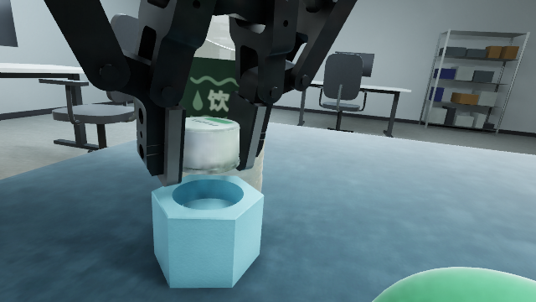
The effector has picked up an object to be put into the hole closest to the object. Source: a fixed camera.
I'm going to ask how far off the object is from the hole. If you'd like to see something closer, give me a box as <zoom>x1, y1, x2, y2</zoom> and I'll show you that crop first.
<zoom>140, 70, 280, 210</zoom>
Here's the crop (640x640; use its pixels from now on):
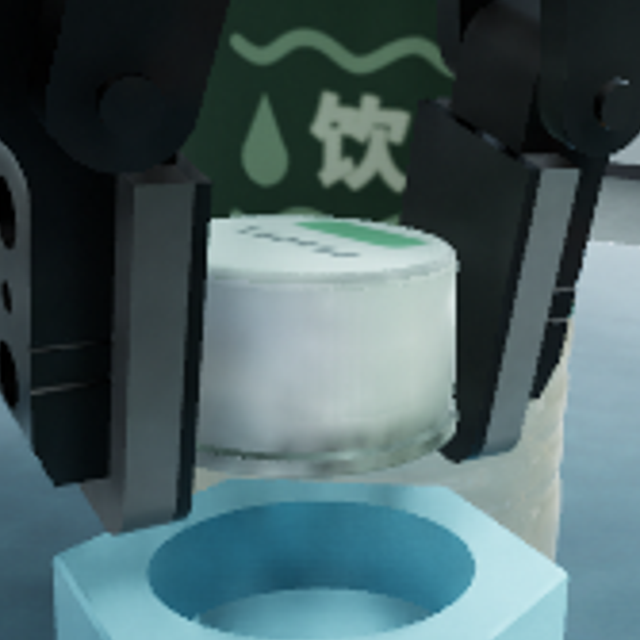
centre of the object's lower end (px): (301, 422)
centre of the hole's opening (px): (316, 562)
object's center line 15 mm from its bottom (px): (301, 289)
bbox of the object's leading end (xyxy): [138, 377, 455, 479]
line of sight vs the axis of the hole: 65°
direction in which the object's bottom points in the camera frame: [-0.07, 0.96, 0.28]
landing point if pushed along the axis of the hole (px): (299, 553)

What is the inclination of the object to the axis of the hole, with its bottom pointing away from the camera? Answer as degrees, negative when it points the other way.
0

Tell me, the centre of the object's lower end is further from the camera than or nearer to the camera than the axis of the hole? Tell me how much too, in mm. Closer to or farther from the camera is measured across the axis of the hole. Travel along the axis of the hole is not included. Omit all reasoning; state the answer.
further, 2.5 mm

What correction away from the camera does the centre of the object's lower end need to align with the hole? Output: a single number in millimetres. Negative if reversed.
-2.5
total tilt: 0°
